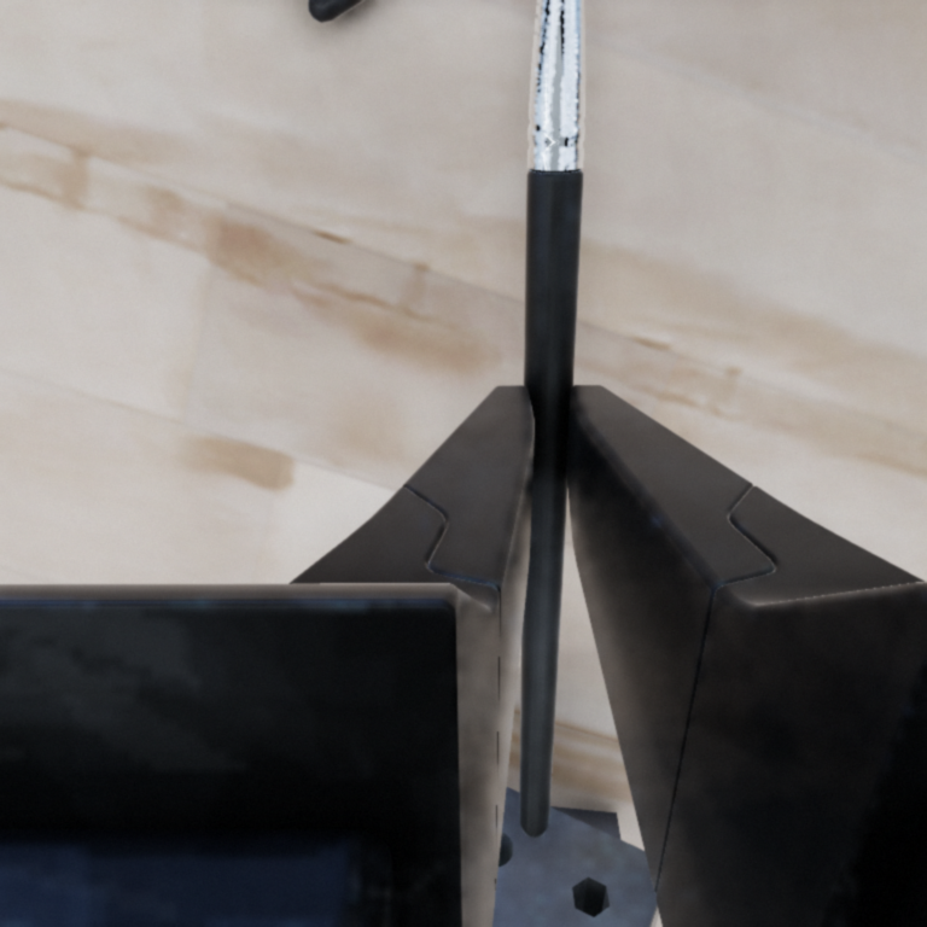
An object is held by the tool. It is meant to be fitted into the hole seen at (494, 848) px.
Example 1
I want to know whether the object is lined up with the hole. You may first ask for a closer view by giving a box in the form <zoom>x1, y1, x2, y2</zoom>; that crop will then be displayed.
<zoom>400, 630, 670, 900</zoom>
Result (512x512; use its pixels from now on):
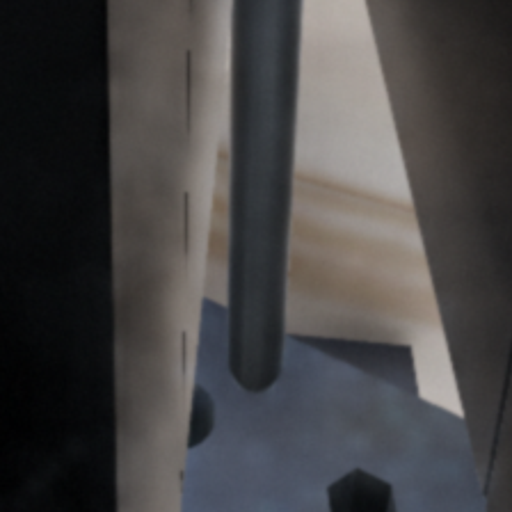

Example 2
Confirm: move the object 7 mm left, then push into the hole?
Not yet. Swing the object's tail end 11° closer to the camera, pivoting on its leading end. Then make that move, and guide it straight in.
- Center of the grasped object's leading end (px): (254, 381)
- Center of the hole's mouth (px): (179, 413)
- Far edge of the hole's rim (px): (181, 379)
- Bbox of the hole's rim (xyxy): [143, 379, 215, 449]
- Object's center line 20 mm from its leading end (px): (259, 212)
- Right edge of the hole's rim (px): (215, 416)
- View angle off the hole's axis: 28°
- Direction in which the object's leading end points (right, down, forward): [0.02, 0.89, 0.45]
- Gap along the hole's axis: 7 mm
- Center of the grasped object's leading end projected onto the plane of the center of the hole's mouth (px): (252, 421)
